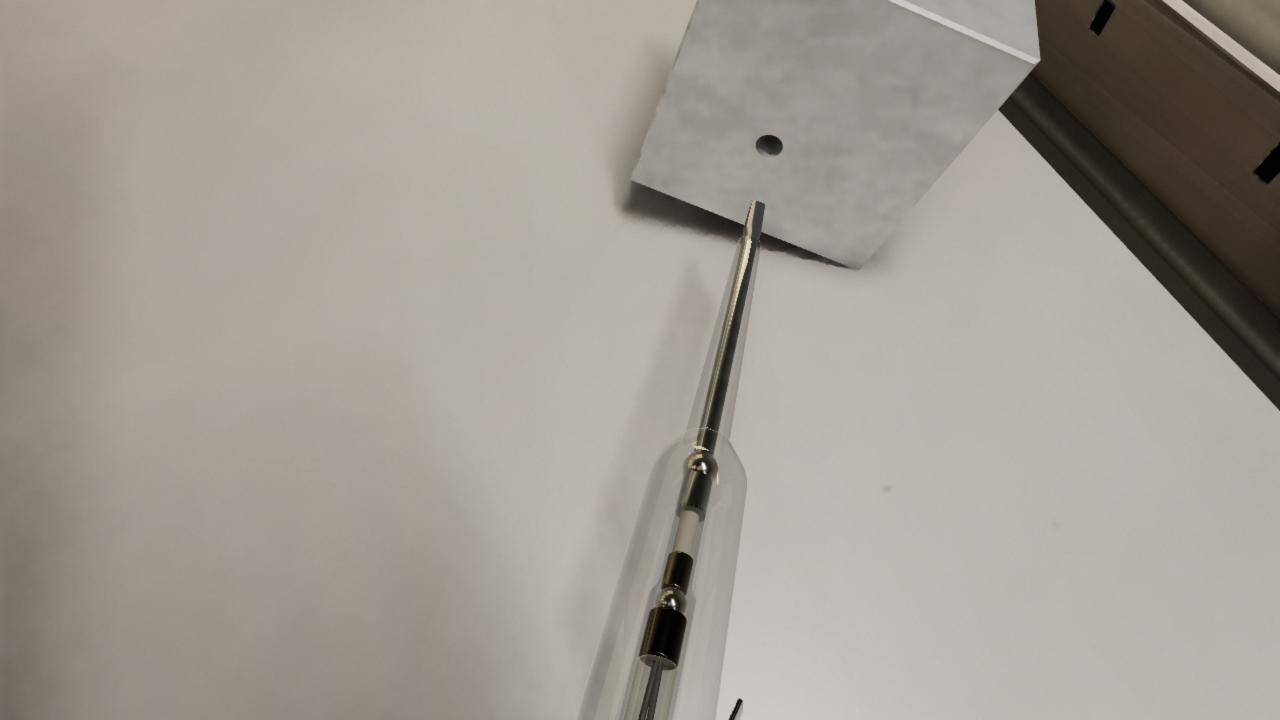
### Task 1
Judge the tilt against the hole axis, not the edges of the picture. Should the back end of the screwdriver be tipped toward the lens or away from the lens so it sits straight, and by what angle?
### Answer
Away from the lens, 7°
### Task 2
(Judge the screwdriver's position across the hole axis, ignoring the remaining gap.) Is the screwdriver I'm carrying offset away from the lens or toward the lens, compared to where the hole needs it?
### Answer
It's offset toward the lens.
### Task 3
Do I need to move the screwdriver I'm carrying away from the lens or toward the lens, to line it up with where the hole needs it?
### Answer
I need to move it away from the lens.
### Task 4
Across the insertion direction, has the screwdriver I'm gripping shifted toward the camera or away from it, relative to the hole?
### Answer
It has shifted toward the camera.
